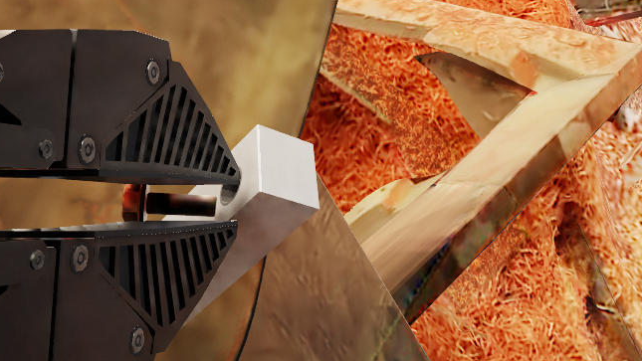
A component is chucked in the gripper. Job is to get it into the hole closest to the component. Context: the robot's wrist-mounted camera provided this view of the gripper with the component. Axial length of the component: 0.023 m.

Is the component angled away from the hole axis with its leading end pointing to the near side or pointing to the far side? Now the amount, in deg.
Near side, 25 degrees

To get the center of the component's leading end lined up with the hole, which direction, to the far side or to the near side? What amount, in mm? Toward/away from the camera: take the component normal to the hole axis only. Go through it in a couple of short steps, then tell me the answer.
Leading end at [216, 206], hole at [230, 186]
Gap along the axis ≈ 2.6 mm
Pushed straight in, it lands at [224, 208]
Its miss has a component of 2.1 px to the near side
Scale that way ≈ 1.63 px/mm
Offset = 2.1 / 1.63 = 1.3 mm
=> Far side, 1.3 mm

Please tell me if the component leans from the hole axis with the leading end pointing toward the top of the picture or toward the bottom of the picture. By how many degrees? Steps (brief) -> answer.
Leading end at [216, 206]
20 mm back along its center line: [135, 204]
If it were straight, that would be at [144, 186]
The difference has a component of 20.3 px toward the bottom of the picture
At about 4.03 px/mm, that's 20.3 / 4.03 = 5.0 mm
Its tail end leans asin(5.0 / 20) = 14° that way, so its leading end points toward the top of the picture
=> Up, 14 degrees
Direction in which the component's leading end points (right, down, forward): [0.95, 0.07, 0.29]
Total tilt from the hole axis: 29 degrees
